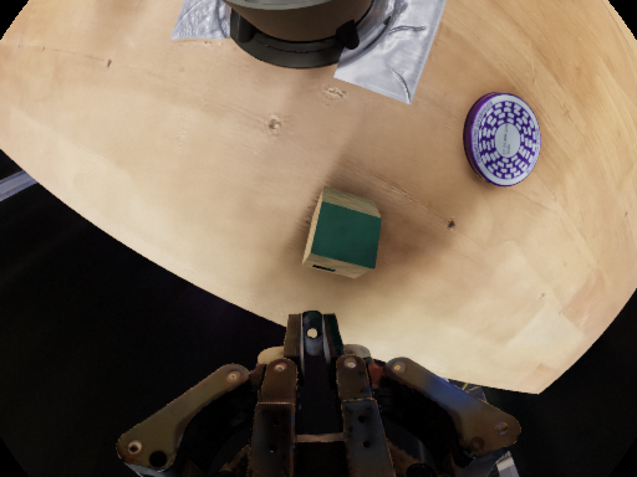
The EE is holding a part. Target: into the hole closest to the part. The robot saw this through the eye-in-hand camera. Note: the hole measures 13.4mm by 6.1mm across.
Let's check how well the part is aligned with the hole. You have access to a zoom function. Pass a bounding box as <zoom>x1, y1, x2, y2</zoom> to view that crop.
<zoom>230, 230, 370, 370</zoom>
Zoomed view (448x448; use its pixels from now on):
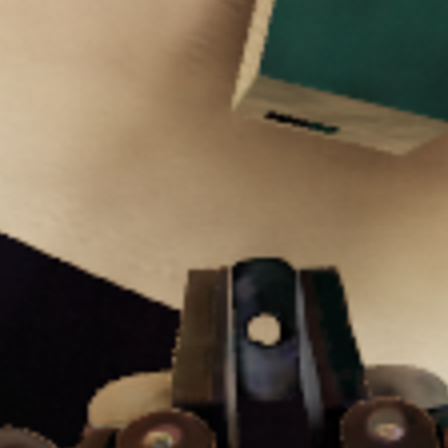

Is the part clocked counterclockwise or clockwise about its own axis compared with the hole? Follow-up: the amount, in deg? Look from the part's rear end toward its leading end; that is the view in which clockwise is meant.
Can't tell exactly from this view: somewhere between 18° clockwise and 9° counterclockwise. I'd look again from closer, or from another side.

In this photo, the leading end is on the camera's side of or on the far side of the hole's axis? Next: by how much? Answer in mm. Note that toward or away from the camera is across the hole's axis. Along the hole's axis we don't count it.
Can't tell exactly from this view: somewhere between 9.0 mm to the camera's side and 5.0 mm to the far side. A closer look or another angle would help.

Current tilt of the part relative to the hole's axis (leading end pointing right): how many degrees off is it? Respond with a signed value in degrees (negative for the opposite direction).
-15

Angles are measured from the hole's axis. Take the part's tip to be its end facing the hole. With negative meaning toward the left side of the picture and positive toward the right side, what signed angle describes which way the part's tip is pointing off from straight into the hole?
-15°

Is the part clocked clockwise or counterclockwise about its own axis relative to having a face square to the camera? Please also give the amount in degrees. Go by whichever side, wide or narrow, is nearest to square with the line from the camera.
Can't tell exactly from this view: probably between 12° clockwise and 16° counterclockwise. A closer look or another angle would help.

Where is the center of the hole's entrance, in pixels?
(301, 123)

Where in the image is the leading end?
(260, 258)

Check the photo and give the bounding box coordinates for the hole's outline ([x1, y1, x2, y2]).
[263, 111, 341, 134]

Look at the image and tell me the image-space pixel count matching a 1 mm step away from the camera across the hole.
1.3

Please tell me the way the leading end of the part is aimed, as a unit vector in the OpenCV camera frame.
[-0.05, -0.95, 0.32]

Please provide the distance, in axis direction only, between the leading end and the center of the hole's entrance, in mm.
25.3 mm

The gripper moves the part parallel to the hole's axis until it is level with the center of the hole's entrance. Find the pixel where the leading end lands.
(289, 123)

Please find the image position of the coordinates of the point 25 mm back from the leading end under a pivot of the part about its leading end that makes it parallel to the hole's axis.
(230, 393)

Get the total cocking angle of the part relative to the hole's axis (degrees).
15°
